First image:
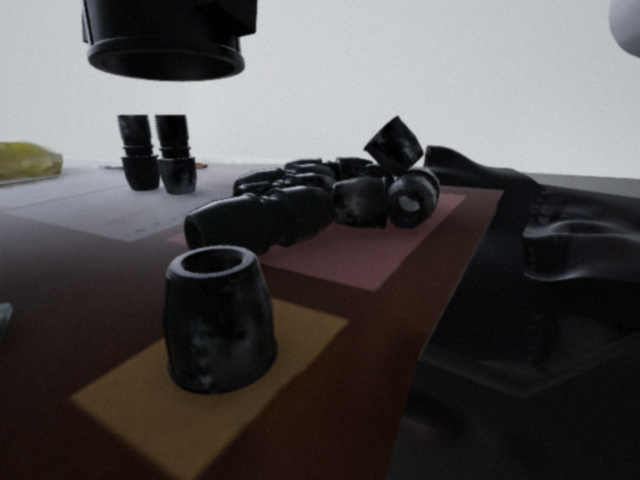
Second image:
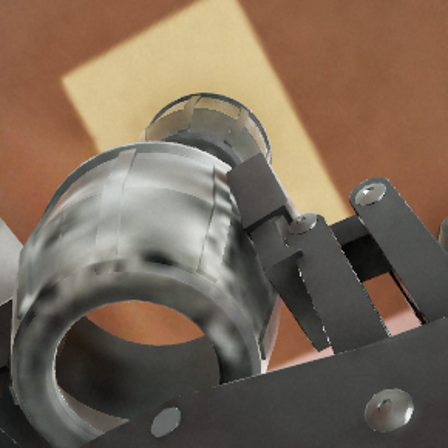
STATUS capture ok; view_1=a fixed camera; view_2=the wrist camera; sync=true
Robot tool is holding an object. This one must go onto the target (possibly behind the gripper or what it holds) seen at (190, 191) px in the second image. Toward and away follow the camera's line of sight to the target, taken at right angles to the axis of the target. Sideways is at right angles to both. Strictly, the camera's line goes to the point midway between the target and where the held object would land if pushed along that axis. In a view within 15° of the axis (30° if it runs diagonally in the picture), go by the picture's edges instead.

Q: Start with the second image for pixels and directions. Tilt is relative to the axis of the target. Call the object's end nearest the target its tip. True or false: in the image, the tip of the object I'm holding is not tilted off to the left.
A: False
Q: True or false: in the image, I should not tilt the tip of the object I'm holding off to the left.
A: True
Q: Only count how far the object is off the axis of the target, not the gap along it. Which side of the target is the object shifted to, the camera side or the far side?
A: The camera side, 5.4 mm.
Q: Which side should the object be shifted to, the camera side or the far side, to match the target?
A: The far side, 5.4 mm.
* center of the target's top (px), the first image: [213, 260]
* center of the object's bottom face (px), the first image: [172, 68]
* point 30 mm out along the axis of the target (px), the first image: [204, 185]
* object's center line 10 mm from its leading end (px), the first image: [168, 34]
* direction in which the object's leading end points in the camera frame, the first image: [0.04, 0.97, 0.25]
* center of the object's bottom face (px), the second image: [157, 256]
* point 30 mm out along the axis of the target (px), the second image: [176, 222]
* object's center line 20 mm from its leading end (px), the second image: [149, 299]
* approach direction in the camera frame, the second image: [0.09, -0.33, 0.94]
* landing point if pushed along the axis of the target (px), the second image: [196, 175]
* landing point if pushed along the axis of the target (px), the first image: [199, 261]
